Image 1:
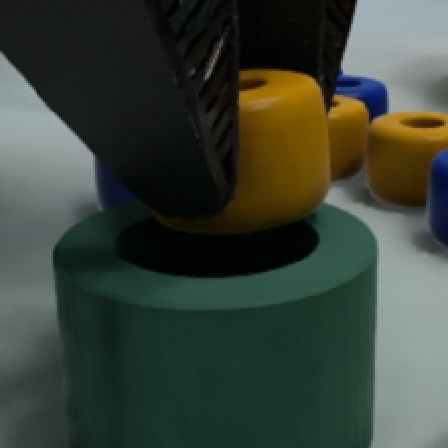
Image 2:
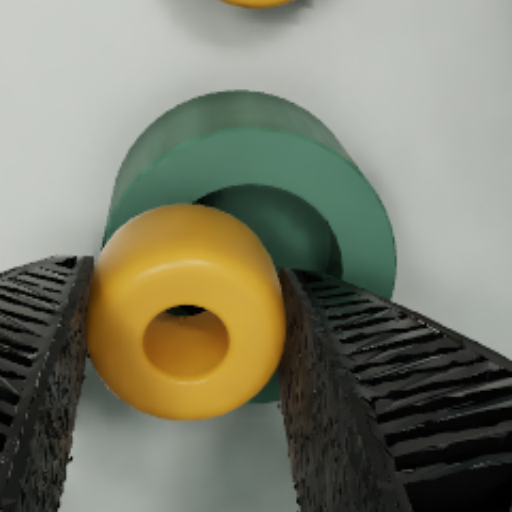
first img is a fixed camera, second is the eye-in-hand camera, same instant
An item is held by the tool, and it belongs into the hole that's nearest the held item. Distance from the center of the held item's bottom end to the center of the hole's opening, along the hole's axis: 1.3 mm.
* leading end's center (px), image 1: [240, 208]
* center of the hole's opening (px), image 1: [218, 238]
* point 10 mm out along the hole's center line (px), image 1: [216, 172]
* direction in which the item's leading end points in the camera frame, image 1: [0.07, 0.95, 0.30]
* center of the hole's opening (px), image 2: [248, 275]
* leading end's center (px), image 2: [183, 281]
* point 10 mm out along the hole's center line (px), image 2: [253, 300]
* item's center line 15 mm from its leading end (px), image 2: [185, 329]
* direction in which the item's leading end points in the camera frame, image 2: [-0.01, -0.44, 0.90]
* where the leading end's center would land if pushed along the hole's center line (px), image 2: [183, 278]
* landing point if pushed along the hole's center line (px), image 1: [240, 216]

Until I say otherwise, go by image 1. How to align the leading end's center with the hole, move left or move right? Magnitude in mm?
left, 3 mm

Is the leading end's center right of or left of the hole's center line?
right

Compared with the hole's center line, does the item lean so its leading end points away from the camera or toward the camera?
toward

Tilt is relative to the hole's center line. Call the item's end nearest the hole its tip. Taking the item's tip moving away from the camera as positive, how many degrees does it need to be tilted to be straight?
2°

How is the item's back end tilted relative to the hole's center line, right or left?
left

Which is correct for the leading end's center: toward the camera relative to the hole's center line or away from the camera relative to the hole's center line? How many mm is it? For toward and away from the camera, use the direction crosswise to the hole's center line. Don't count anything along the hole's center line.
away, 9 mm
